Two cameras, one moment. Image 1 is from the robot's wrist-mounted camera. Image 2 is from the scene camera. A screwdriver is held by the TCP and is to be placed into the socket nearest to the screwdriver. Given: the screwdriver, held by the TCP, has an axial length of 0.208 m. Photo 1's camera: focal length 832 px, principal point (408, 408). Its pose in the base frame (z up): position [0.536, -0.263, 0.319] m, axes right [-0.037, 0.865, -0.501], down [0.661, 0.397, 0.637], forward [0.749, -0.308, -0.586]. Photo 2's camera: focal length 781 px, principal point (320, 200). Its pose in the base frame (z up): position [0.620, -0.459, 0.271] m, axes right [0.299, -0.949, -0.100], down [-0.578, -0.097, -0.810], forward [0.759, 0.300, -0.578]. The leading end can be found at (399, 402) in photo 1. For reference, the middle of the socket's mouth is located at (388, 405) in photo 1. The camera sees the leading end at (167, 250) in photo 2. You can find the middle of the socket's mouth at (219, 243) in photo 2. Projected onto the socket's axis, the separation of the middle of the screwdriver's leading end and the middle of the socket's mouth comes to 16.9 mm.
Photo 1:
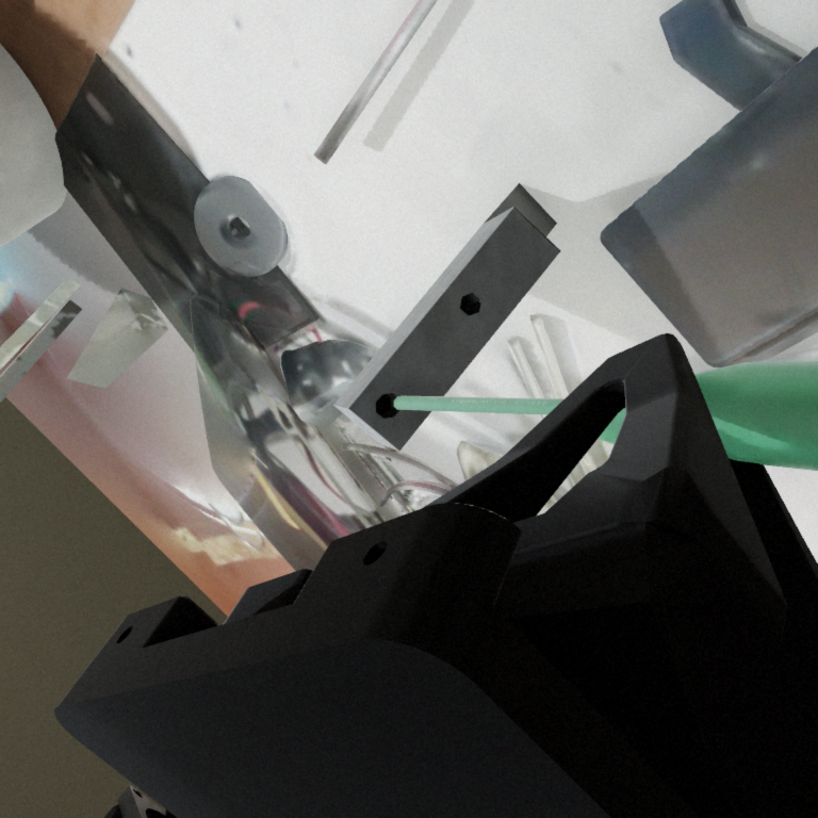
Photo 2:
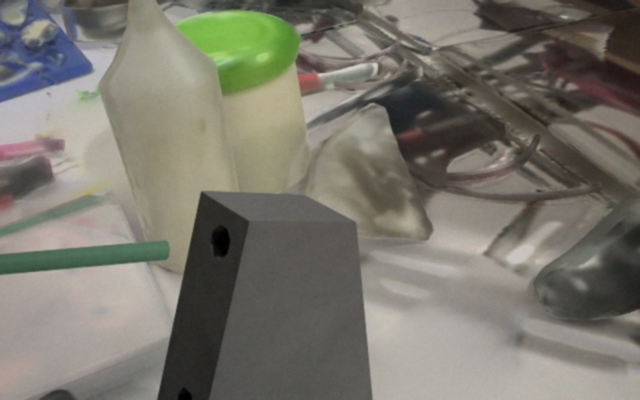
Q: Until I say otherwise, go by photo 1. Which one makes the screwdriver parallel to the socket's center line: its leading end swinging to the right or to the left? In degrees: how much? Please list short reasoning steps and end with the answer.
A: Leading end at (399, 402)
50 mm back along its center line: (458, 404)
If it were straight, that would be at (435, 407)
The difference has a component of 23.3 px to the right
At about 3.19 px/mm, that's 23.3 / 3.19 = 7.3 mm
Its back end leans asin(7.3 / 50) = 8° that way, so its leading end points to the left
Final answer: 8° right
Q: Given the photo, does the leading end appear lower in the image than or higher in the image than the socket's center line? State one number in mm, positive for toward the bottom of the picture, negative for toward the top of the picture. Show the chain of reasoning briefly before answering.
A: Leading end at (399, 402), socket at (388, 405)
Gap along the axis ≈ 16.9 mm
Pushed straight in, it lands at (390, 401)
Its miss has a component of 4.2 px toward the top of the picture
Scale that way ≈ 2.63 px/mm
Offset = 4.2 / 2.63 = 1.6 mm
Final answer: -1.6
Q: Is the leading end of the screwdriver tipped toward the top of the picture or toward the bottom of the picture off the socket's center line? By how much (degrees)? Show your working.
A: Leading end at (399, 402)
50 mm back along its center line: (458, 404)
If it were straight, that would be at (435, 407)
The difference has a component of 2.1 px toward the top of the picture
At about 3.3 px/mm, that's 2.1 / 3.3 = 0.6 mm
Its back end leans asin(0.6 / 50) = 1° that way, so its leading end points toward the bottom of the picture
Final answer: 1° down
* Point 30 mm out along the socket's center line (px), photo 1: (406, 408)
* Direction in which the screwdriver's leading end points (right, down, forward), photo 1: [-0.37, -0.02, 0.93]
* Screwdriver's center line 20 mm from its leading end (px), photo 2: (93, 256)
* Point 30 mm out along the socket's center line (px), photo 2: (122, 244)
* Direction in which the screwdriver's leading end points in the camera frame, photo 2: [0.83, -0.04, 0.56]
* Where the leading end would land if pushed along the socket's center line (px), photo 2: (219, 249)
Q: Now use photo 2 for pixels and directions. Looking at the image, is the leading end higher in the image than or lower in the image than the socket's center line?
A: Lower
